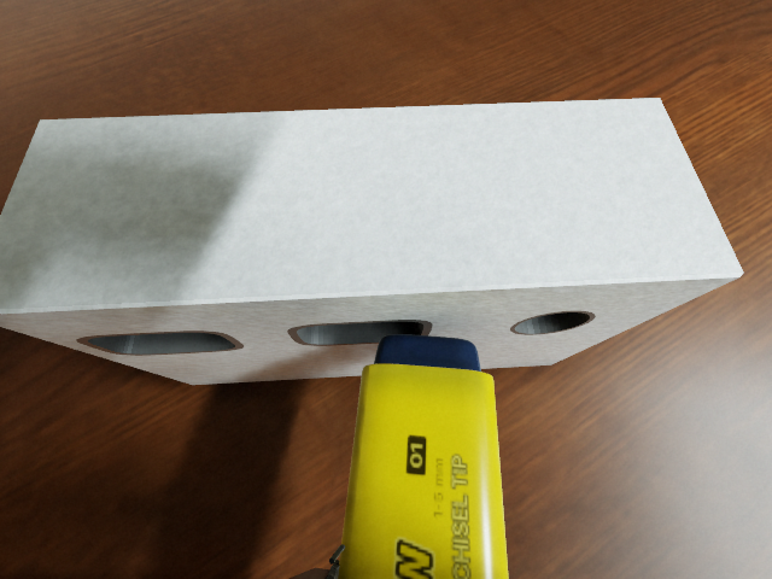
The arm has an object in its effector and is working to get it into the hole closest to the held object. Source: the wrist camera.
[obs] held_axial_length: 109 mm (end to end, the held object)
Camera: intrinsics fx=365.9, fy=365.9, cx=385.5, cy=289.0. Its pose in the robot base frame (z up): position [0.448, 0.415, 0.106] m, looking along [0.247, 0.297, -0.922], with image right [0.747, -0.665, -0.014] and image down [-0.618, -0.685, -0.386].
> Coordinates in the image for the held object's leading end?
(426,343)
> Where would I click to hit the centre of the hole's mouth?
(361,334)
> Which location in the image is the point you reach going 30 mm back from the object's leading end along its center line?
(422,521)
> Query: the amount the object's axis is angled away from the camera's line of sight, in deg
66°
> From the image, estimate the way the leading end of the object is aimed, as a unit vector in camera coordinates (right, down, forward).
[0.08, -0.85, 0.52]
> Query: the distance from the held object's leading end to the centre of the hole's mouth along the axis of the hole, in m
0.003 m
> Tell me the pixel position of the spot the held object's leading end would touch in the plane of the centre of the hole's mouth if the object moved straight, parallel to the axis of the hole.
(425,326)
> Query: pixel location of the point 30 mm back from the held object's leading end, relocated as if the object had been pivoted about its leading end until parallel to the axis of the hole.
(444,519)
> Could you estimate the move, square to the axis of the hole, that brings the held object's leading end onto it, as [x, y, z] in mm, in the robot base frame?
[-10.2, 8.1, -2.8]
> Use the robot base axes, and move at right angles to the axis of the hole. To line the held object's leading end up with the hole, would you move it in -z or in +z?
-z
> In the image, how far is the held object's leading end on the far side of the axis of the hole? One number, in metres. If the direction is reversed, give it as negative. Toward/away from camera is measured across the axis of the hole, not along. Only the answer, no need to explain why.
-0.003
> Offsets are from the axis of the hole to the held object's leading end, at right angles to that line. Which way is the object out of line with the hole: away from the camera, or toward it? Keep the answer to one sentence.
It is out of line toward the camera.
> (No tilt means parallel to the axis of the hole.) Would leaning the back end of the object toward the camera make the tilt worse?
Yes
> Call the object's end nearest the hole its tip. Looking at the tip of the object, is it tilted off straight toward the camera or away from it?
Away
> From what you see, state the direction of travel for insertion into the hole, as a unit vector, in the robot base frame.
[0.62, 0.78, 0.00]
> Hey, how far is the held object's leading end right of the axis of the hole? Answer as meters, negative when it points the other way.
0.013
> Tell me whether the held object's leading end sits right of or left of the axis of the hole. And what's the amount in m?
Right, 0.013 m
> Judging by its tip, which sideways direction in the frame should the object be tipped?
Left
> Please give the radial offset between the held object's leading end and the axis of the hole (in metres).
0.013 m
